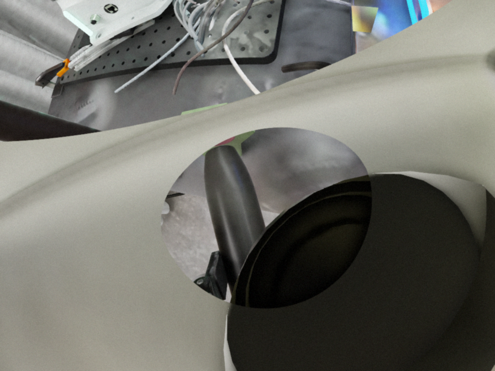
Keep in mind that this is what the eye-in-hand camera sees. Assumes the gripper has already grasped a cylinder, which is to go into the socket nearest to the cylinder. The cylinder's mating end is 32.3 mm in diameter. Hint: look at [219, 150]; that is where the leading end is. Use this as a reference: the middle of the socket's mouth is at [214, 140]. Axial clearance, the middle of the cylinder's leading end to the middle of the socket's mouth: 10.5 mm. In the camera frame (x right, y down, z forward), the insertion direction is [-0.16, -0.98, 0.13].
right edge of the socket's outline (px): [234, 137]
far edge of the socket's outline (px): [215, 145]
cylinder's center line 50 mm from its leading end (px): [234, 210]
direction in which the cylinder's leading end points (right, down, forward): [-0.26, -0.95, 0.19]
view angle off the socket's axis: 71.2°
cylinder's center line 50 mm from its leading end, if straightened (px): [228, 211]
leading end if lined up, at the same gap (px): [216, 151]
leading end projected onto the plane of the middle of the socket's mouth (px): [217, 138]

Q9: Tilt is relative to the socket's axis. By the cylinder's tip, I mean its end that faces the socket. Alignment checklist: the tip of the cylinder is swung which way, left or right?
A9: left

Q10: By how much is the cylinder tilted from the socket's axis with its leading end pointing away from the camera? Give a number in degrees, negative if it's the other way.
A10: 3.9

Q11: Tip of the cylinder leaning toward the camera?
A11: No

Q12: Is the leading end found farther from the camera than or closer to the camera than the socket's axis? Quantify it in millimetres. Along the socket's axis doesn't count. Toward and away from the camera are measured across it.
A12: Hard to tell from this view: probably between 4.0 mm closer and 7.0 mm farther. I'd look again from closer, or from another side.
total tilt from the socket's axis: 6.7°
